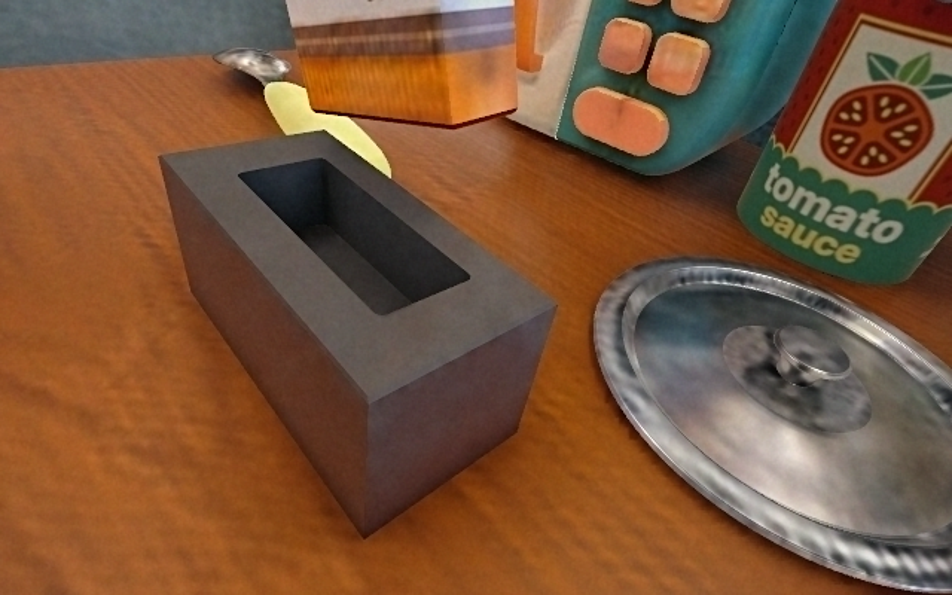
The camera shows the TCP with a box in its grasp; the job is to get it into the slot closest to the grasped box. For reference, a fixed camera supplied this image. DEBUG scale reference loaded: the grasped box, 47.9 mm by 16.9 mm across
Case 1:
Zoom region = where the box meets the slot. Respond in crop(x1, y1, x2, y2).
crop(90, 0, 660, 570)
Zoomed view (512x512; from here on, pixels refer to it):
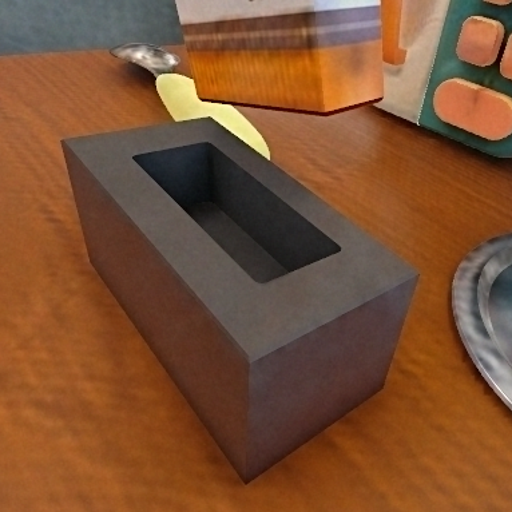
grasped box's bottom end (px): (282, 102)
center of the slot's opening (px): (228, 199)
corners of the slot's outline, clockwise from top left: (129, 156), (208, 141), (344, 249), (259, 285)
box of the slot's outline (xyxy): [129, 141, 344, 285]
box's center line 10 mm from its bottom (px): (275, 53)
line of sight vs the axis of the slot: 58°
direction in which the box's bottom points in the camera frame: [0.08, 0.87, 0.48]
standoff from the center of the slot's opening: 12.5 mm
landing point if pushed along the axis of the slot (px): (278, 153)
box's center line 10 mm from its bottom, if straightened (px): (285, 55)

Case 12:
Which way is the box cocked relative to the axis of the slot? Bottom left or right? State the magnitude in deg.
right, 12°

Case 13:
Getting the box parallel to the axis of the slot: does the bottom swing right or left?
left

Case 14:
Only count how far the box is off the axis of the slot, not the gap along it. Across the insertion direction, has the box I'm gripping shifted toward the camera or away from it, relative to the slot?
It has shifted away from the camera.

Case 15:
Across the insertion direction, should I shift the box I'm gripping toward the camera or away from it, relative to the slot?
I should shift it toward the camera.

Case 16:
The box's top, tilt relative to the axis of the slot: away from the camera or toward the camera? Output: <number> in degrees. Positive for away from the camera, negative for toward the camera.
12

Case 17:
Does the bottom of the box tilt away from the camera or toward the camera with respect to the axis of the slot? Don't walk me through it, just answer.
toward

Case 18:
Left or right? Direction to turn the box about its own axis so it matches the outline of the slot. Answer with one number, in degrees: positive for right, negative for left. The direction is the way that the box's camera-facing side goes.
-2

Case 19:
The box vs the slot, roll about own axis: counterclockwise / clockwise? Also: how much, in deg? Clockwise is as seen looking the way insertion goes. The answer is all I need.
counterclockwise, 2°
